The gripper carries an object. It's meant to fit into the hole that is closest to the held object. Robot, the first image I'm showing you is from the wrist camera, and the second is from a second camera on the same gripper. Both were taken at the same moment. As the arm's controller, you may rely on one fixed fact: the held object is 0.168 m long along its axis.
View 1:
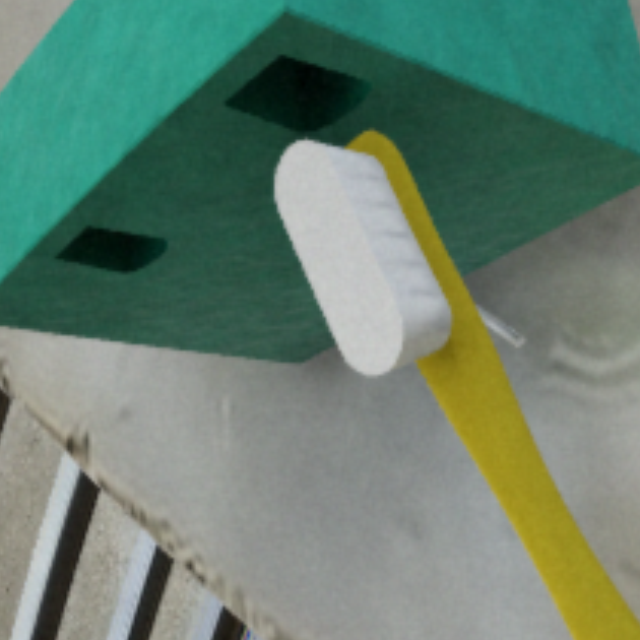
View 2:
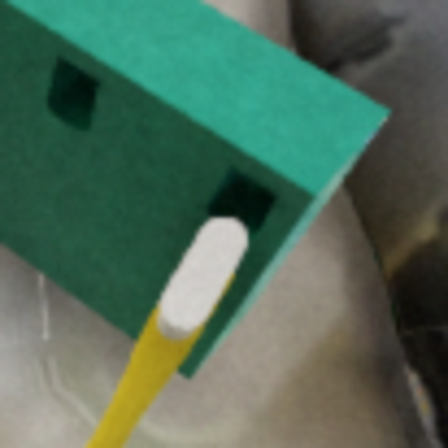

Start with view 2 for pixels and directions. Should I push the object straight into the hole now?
No. Swing the object's rear end 12° to the left and 12° toward the viewer, pivoting on its leading end. Move the object 2.4 mm to the left and 1.2 mm toward the viewer. Then push it straight in.
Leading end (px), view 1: x=326, y=144
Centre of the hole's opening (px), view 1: x=301, y=97
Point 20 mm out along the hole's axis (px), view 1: x=315, y=240
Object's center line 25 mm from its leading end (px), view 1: x=409, y=322
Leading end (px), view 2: x=227, y=233
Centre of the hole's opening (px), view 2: x=239, y=206
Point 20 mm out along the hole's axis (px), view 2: x=194, y=253
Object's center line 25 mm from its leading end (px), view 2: x=177, y=319
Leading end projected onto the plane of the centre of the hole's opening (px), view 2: x=243, y=216
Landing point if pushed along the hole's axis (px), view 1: x=321, y=92
